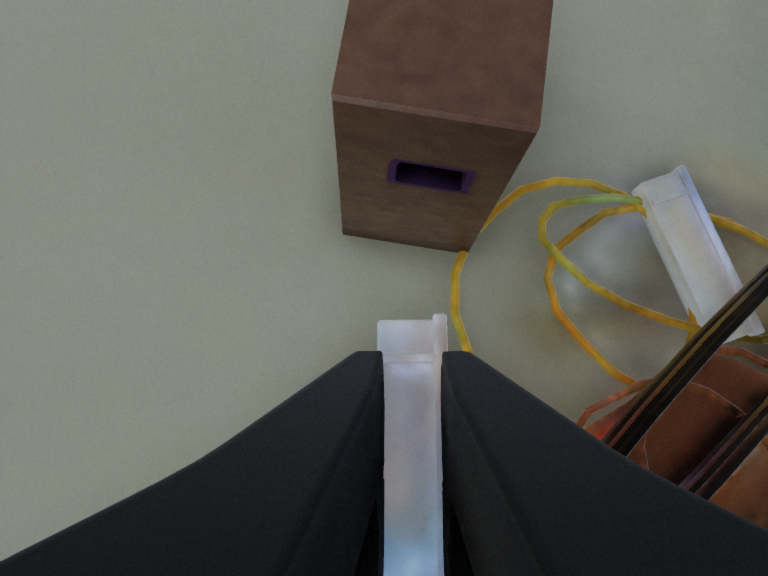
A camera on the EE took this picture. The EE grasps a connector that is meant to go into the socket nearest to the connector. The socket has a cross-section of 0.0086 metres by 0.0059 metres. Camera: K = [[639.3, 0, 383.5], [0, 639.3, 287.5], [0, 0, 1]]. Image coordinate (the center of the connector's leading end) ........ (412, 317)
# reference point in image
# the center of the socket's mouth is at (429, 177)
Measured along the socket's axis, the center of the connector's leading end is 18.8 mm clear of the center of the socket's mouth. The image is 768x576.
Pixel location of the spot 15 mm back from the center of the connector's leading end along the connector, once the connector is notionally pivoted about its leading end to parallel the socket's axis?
(391, 456)
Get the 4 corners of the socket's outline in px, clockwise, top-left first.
(397, 161), (467, 172), (460, 191), (394, 180)
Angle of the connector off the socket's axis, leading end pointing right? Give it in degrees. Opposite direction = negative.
-9
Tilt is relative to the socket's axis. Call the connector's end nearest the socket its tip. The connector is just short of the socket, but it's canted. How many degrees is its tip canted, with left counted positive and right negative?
+9°
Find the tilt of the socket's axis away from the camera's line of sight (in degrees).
66
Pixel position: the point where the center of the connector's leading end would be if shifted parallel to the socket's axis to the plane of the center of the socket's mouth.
(434, 162)
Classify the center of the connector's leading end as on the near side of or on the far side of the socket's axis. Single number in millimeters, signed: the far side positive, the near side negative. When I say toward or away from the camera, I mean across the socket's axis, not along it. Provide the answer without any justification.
-4
